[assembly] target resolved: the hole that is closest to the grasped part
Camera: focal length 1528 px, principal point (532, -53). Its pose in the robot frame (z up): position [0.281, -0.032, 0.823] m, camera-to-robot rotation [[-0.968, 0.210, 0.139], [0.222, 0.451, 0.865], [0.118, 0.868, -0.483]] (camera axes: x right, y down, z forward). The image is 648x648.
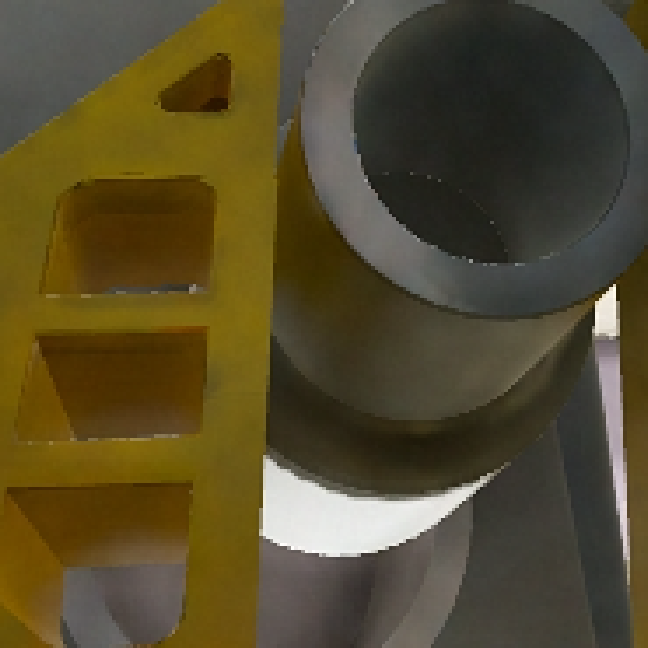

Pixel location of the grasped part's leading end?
(343, 380)
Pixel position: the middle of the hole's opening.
(267, 505)
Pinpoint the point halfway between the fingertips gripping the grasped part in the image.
(456, 15)
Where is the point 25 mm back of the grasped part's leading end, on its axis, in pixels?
(374, 326)
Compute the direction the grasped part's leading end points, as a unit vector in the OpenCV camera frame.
[-0.24, 0.48, 0.84]
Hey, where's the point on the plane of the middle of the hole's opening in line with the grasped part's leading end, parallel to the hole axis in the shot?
(340, 384)
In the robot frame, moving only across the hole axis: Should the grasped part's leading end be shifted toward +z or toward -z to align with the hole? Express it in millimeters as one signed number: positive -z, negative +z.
-14.0
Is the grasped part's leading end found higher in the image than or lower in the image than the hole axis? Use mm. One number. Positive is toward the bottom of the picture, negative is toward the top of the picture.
-15.0
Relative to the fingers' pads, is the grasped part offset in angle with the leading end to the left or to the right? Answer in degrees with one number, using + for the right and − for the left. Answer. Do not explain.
-3
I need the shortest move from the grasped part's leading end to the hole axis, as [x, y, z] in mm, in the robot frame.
[8.3, -4.9, 14.0]
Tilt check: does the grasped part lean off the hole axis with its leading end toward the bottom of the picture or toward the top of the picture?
up
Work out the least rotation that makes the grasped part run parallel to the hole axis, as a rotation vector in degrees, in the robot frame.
[1, -1, -3]
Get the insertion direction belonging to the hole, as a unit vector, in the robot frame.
[0.51, 0.86, 0.00]
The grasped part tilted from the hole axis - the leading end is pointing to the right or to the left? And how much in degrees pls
3° right
